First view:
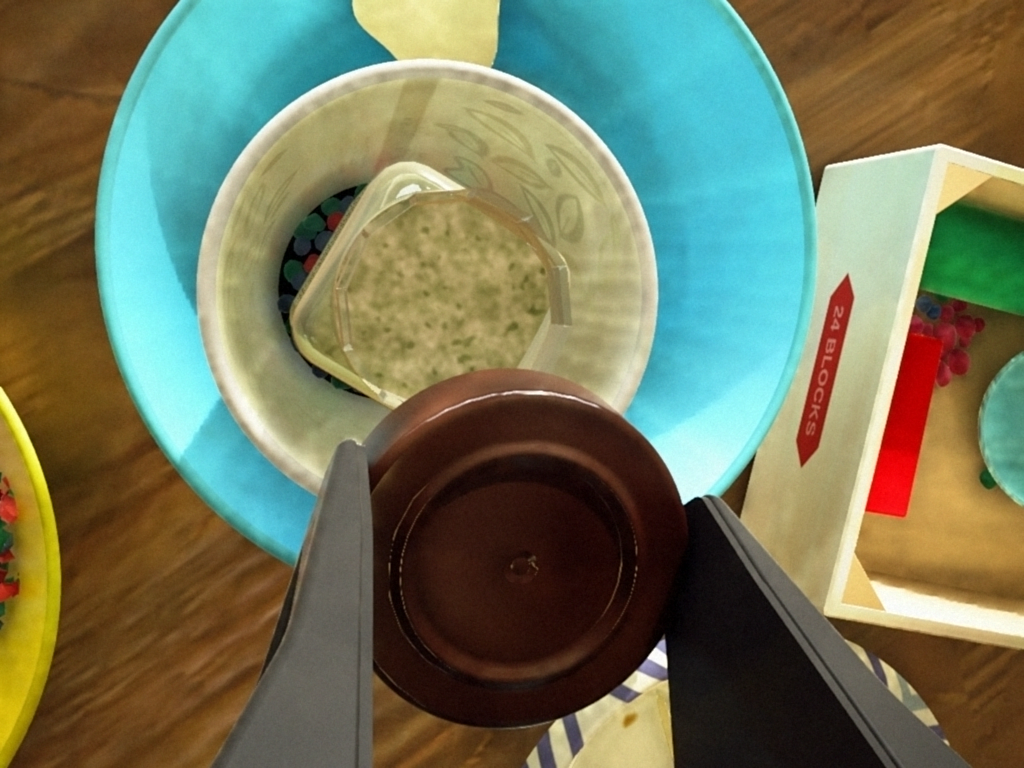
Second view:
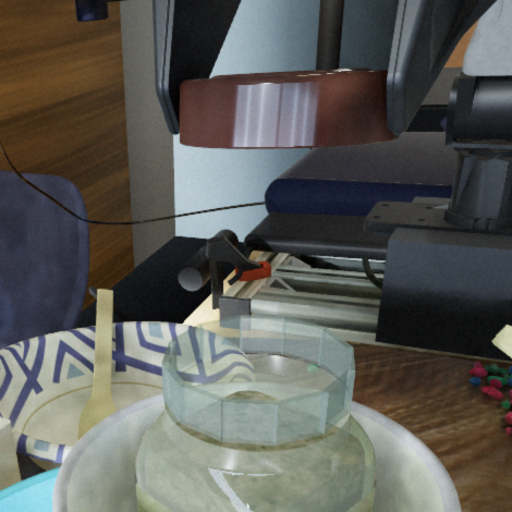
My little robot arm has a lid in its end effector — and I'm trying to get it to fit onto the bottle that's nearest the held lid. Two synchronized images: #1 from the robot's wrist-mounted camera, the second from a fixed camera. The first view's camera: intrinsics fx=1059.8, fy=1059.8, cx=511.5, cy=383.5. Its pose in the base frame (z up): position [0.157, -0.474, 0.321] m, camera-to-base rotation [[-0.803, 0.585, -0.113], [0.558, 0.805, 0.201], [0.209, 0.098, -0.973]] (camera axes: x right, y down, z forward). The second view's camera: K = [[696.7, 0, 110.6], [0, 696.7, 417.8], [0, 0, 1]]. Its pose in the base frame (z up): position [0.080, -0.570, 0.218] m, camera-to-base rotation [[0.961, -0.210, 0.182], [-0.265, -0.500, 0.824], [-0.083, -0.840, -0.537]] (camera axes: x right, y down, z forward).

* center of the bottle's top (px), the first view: (457, 308)
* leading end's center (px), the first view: (500, 532)
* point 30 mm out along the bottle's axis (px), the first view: (493, 314)
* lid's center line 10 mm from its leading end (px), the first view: (516, 561)
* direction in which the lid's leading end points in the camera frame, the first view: [-0.21, -0.23, 0.95]
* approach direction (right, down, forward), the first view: [-0.21, -0.10, 0.97]
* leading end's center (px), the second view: (286, 139)
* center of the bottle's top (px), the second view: (257, 354)
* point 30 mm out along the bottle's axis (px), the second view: (261, 207)
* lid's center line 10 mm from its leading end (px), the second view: (289, 86)
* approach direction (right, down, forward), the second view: [0.08, 0.84, 0.54]
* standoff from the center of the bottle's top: 35.8 mm
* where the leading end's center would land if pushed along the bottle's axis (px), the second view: (278, 298)
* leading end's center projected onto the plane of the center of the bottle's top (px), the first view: (457, 481)
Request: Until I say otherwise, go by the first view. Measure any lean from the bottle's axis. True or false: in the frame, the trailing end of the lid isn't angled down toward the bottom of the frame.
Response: False
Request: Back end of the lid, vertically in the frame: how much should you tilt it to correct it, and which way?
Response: 7°, up
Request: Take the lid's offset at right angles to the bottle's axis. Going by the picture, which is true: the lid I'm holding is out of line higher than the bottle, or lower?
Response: lower
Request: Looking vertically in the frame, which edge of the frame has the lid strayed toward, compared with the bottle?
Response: The bottom edge
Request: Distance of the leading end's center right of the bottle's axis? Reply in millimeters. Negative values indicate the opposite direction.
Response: -0.2
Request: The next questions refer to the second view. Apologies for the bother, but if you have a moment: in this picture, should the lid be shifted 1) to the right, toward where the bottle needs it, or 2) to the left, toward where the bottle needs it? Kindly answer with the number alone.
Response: 2
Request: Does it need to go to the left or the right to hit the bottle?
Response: left
